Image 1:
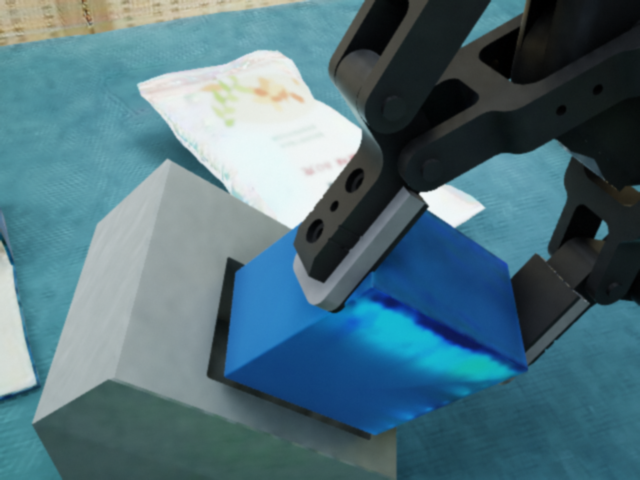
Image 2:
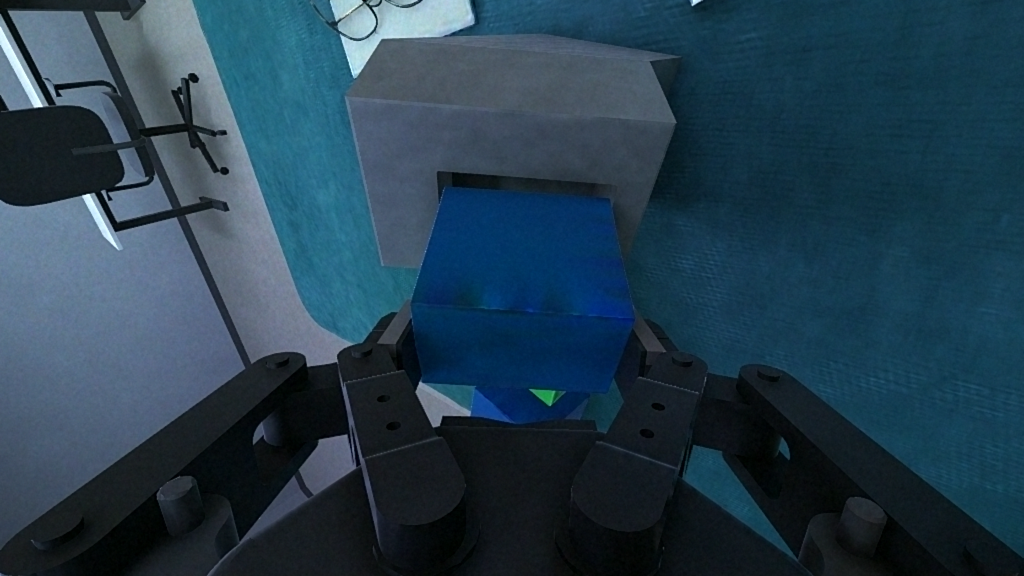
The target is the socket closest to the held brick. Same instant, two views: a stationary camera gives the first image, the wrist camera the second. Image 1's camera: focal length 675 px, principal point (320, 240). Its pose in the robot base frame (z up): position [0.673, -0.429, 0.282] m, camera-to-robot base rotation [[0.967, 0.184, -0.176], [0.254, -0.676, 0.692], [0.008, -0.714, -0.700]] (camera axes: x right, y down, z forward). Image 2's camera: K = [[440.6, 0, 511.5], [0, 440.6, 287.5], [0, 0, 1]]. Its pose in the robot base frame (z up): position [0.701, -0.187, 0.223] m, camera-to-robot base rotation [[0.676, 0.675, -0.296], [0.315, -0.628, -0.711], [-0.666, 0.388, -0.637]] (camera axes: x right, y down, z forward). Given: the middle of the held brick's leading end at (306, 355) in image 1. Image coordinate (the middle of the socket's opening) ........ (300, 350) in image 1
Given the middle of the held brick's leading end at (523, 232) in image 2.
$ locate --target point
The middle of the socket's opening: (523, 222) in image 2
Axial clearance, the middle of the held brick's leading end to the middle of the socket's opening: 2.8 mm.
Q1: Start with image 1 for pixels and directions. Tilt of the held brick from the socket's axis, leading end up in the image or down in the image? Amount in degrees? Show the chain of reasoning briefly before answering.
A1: Leading end at (306, 355)
50 mm back along its center line: (418, 293)
If it were straight, that would be at (419, 304)
The difference has a component of 10.0 px up in the image
At about 3.5 px/mm, that's 10.0 / 3.5 = 2.9 mm
Its rear end leans asin(2.9 / 50) = 3° that way, so its leading end points down in the image
So: Down, 3°
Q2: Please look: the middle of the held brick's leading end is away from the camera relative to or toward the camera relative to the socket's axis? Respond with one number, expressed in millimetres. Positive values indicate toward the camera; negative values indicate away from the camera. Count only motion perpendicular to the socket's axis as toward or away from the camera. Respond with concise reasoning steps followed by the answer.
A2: Image 1: leading end at (306, 355), socket at (300, 350)
Image 2: leading end at (523, 232), socket at (523, 222)
Let g be the gap along the axis, d the offset away from image 1's camera, and s the offset downward in image 1
s ≈ 2.3 mm
In image 1 it looks 1.1 mm out along the axis: 0.7 g + 0.71 d - 0.01 s = 1.1
In image 2 it looks 3.8 mm out along the axis: 0.64 g - 0.44 d + 0.63 s = 3.8
Solving: g = 2.8 mm, d = -1.2 mm
So: 1.2
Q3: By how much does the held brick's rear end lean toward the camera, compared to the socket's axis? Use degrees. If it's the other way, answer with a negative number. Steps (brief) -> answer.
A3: If it were straight, the held brick would be seen about 45° from end-on
It's seen about 48° from end-on
Its rear end leans 48 - 45 = 3° away from the camera, so its leading end points toward the camera
So: -3
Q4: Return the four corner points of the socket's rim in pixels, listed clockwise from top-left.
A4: (227, 256), (373, 330), (371, 441), (206, 377)
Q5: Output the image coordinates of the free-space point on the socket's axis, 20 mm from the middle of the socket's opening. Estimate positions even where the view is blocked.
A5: (341, 331)
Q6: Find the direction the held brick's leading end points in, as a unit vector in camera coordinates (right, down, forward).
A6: [-0.66, 0.46, 0.59]
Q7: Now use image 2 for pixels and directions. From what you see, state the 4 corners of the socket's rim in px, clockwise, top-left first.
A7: (436, 170), (619, 184), (595, 265), (442, 254)
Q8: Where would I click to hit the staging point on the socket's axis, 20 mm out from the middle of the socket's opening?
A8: (522, 256)
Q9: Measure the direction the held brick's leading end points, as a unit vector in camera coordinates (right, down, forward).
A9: [0.03, -0.69, 0.72]
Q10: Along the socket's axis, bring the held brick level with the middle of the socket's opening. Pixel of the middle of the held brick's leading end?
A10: (524, 227)
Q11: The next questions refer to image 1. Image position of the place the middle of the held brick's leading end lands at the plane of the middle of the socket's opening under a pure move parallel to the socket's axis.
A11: (301, 358)
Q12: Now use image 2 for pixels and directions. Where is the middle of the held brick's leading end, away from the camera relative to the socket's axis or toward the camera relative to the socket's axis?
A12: Away
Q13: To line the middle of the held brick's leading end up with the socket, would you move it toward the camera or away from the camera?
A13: Toward
